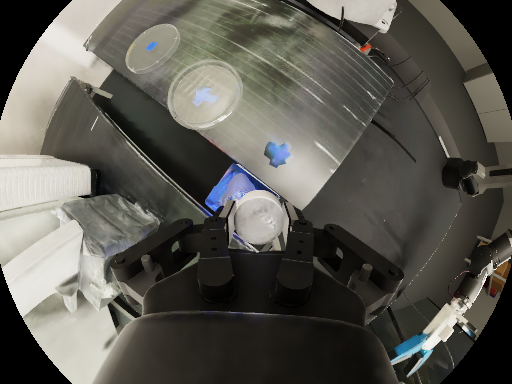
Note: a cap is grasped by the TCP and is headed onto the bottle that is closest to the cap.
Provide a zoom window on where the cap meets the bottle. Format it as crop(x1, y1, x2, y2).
crop(200, 150, 310, 260)
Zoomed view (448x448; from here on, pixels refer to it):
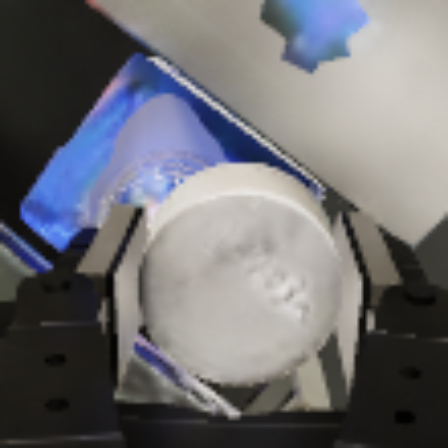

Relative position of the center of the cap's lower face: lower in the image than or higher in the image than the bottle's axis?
higher
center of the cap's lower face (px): x=240, y=255
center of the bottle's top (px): x=160, y=241
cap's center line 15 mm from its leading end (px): x=240, y=278
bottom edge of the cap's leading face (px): x=240, y=341
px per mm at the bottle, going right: 4.0
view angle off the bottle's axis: 14°

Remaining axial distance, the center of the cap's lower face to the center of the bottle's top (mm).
Can't tell exactly when looking along the axis: about 7 to 26 mm. A side view would help.
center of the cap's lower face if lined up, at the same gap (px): x=148, y=263
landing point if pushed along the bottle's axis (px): x=241, y=233
